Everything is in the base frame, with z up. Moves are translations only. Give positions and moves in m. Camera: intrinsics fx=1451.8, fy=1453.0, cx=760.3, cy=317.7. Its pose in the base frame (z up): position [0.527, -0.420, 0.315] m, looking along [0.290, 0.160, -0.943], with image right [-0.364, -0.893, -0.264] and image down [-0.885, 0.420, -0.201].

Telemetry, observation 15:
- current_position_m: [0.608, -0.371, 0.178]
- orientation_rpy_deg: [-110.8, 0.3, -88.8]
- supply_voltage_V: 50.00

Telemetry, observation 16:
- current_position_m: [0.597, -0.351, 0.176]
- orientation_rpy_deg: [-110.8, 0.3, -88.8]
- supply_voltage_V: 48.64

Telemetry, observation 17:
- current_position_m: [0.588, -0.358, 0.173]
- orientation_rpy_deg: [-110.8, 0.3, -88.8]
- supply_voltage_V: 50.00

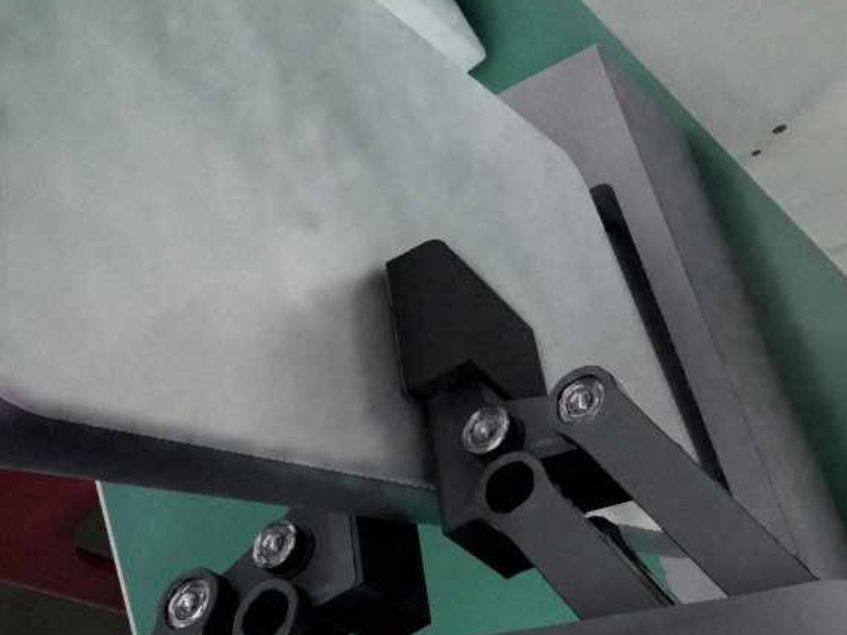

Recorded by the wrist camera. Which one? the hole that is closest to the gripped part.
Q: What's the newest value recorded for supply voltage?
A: 50.00 V

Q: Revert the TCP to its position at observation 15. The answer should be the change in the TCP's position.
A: [0.020, -0.013, 0.005]

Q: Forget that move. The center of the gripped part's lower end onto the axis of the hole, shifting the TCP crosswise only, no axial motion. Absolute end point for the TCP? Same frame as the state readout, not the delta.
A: [0.591, -0.356, 0.173]

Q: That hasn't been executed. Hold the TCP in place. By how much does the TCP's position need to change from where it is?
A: [0.000, 0.000, 0.000]
